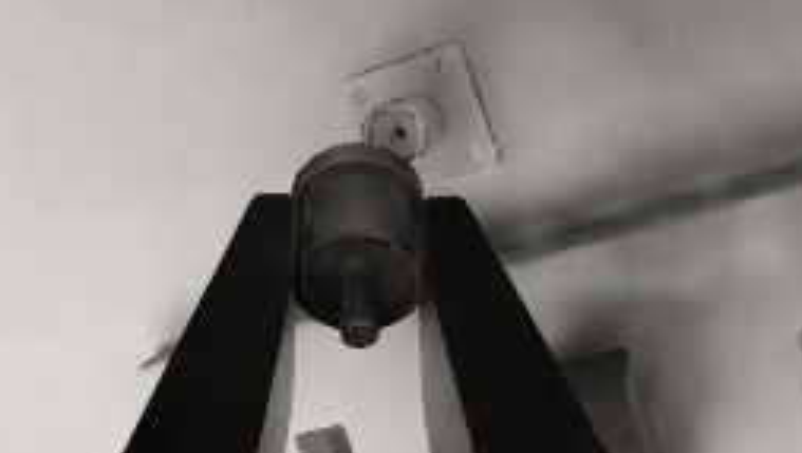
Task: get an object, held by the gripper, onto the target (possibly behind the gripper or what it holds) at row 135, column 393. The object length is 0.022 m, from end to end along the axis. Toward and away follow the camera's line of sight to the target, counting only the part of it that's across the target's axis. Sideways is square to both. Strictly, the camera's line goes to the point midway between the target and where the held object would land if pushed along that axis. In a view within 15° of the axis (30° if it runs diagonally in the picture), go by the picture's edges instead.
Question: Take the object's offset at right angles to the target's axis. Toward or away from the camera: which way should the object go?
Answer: Toward the camera
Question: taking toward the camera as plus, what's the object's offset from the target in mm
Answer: -4.3 mm
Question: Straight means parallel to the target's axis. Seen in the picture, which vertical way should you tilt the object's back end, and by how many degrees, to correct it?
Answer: Up, 31°
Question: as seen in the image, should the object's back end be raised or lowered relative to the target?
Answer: it should be raised.
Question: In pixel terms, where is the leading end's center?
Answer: (357, 194)
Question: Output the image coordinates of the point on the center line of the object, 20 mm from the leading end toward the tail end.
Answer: (359, 320)
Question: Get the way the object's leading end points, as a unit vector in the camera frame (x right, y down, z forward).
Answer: [0.00, -0.57, 0.82]
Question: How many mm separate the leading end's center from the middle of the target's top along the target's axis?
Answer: Unclear from nearly end-on: about 5 to 18 mm. A look from the side would settle it.
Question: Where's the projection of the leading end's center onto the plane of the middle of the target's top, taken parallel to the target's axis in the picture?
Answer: (379, 180)
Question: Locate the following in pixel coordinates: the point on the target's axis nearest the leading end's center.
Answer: (371, 146)
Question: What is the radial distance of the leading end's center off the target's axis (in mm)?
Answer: 5.7 mm
